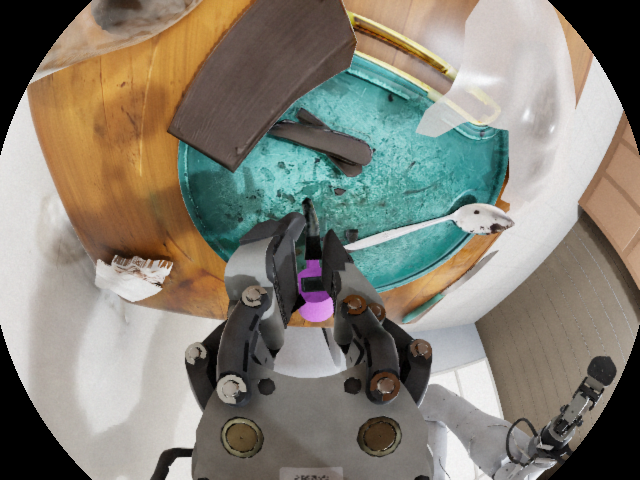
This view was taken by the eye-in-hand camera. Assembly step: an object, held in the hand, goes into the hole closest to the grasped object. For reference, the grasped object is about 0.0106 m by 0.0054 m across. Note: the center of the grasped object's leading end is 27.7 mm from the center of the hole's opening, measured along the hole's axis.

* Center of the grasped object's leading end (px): (313, 258)
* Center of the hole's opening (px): (314, 284)
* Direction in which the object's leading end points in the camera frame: [0.05, 0.78, 0.62]
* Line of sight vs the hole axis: 33°
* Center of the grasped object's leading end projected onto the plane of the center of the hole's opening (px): (314, 283)
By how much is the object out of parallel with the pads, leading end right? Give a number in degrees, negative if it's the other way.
3
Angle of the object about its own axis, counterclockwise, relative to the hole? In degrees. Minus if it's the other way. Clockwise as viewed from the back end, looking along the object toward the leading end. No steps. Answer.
-3
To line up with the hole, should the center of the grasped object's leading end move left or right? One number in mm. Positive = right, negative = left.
0.1
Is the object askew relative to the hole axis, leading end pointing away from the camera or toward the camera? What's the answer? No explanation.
Toward
